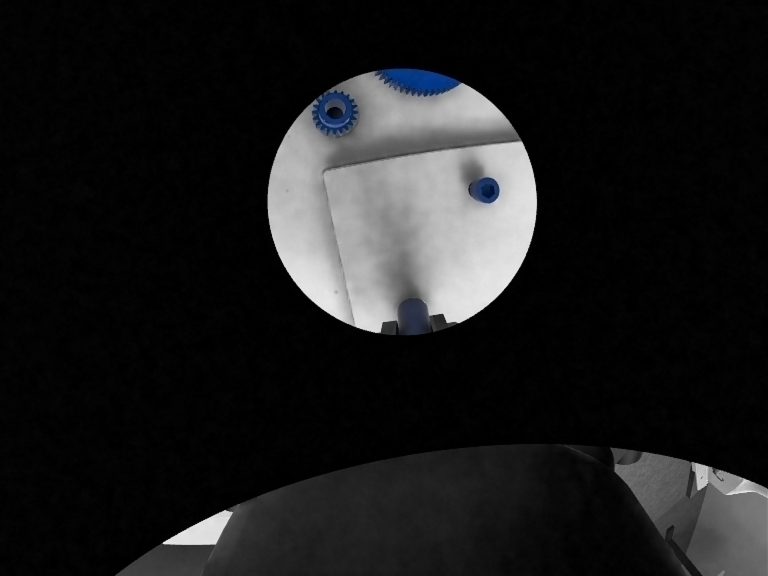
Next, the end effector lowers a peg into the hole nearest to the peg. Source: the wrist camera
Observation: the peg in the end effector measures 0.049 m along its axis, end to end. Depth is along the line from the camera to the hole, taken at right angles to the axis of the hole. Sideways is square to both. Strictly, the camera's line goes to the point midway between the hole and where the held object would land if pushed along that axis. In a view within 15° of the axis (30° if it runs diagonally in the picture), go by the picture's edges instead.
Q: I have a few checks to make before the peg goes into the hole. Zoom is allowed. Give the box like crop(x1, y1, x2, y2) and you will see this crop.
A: crop(360, 260, 460, 360)
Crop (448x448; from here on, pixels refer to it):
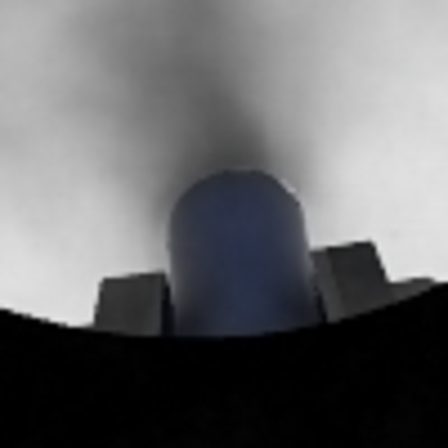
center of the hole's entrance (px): (237, 236)
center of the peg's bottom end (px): (236, 229)
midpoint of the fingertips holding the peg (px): (251, 371)
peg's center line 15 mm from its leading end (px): (244, 299)
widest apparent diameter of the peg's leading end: 138 px
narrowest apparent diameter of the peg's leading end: 118 px
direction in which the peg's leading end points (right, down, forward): [0.01, -0.45, 0.89]
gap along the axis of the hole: 2.7 mm
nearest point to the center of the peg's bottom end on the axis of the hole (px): (242, 244)
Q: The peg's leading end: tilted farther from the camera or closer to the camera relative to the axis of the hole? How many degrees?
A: 4° closer
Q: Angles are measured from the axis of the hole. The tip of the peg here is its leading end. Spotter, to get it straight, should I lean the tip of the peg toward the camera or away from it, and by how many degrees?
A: Away from the camera, 4°
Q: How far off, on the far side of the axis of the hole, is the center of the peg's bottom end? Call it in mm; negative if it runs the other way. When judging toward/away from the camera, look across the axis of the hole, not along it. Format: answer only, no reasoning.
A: -2.1
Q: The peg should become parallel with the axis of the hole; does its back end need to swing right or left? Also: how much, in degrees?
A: 12° right
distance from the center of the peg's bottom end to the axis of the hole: 2.1 mm
